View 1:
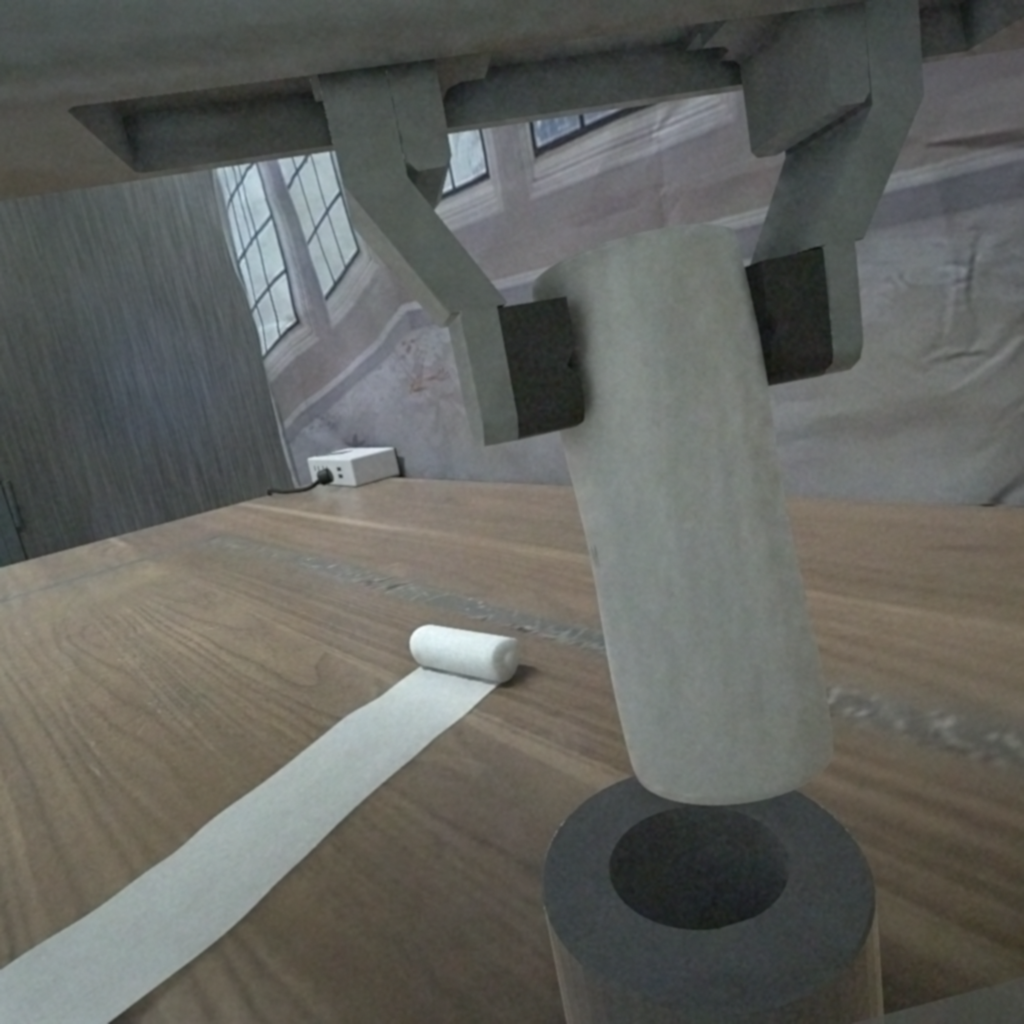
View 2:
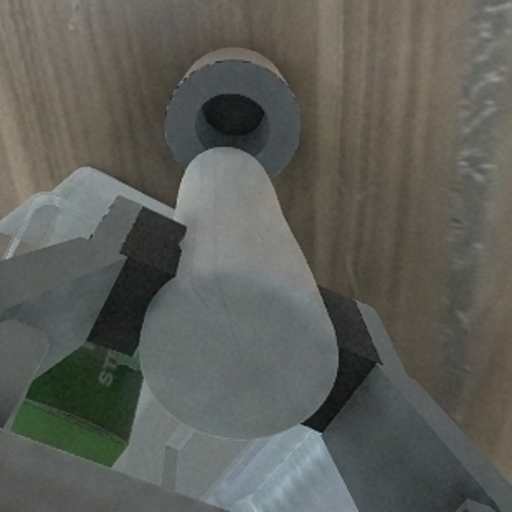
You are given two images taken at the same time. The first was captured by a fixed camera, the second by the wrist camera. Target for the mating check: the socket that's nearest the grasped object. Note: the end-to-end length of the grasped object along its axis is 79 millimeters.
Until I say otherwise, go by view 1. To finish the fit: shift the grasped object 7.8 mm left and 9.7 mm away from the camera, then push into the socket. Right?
Not yet. Tilt the grasped object's back end 4 degrees right and 8 degrees towards the camera, pivoting on its leading end. Then make that move, and slide it straight in.
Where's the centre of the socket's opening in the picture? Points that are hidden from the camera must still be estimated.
(696, 861)
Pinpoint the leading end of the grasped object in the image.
(731, 758)
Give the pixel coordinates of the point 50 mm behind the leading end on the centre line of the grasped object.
(669, 449)
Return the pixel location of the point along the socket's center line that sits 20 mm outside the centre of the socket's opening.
(684, 766)
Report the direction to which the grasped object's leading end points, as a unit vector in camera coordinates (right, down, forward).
[0.21, 0.97, 0.08]
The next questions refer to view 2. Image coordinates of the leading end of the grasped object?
(226, 185)
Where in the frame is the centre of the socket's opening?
(232, 128)
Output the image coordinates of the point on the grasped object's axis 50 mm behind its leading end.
(232, 258)
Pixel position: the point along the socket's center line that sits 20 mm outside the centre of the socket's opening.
(232, 145)
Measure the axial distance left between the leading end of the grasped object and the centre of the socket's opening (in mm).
27.8 mm
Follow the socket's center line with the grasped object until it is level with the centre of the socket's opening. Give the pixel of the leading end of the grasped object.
(227, 155)
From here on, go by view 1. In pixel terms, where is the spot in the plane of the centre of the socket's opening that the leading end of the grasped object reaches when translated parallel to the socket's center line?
(747, 903)
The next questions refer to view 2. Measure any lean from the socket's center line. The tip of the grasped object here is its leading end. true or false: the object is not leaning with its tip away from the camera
false
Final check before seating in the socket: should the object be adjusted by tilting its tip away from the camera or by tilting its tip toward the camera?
It should be adjusted by tilting its tip 8° toward the camera.
